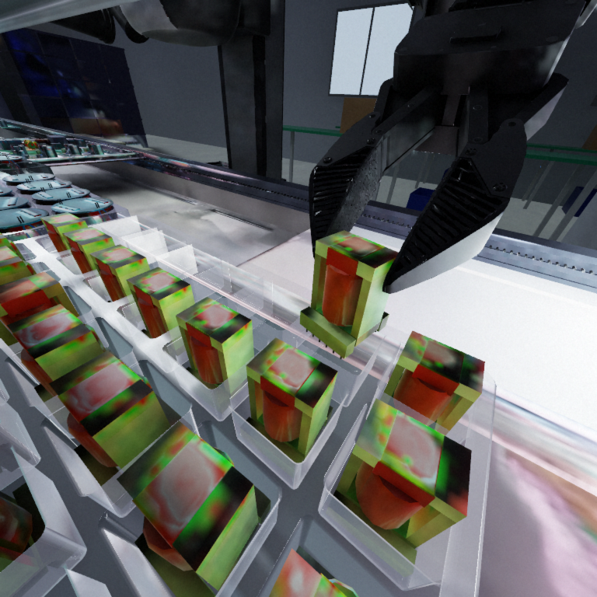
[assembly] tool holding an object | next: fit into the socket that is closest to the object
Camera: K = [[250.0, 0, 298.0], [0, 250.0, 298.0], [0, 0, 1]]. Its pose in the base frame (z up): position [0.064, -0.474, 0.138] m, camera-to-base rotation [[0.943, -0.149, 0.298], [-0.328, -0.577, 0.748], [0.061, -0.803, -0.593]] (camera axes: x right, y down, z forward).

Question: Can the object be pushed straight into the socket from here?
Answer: Not yet. Roll the object 12° counterclockwise, as seen from its tail end. Then push it straight in.

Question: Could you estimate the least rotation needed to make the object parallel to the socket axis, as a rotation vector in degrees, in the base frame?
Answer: [0, 2, 0]

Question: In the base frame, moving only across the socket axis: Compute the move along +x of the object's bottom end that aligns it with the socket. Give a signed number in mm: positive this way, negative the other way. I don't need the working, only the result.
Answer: +1.1

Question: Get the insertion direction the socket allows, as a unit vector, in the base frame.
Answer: [0.00, 0.00, -1.00]

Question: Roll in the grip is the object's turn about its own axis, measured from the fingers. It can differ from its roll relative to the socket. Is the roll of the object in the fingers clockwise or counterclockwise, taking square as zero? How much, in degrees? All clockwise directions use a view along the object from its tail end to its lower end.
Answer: clockwise, 12°

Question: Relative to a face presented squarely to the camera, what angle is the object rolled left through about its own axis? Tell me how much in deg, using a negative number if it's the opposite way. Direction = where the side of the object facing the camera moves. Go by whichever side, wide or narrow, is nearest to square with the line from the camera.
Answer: +33

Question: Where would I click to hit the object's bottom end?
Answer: x=341, y=331

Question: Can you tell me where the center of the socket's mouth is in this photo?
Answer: x=342, y=335

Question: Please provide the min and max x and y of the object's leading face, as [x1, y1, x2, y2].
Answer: [305, 309, 376, 359]

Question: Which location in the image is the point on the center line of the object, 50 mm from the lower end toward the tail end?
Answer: x=356, y=251

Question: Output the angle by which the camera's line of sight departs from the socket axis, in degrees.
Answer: 47°

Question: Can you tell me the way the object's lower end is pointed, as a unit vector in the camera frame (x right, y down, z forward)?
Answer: [-0.03, 0.79, 0.61]

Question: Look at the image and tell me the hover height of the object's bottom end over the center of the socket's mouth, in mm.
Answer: 3.5 mm

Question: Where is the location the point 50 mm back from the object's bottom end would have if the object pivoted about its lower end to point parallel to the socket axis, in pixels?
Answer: x=359, y=250

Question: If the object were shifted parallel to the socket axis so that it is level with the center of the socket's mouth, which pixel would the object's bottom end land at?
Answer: x=340, y=336
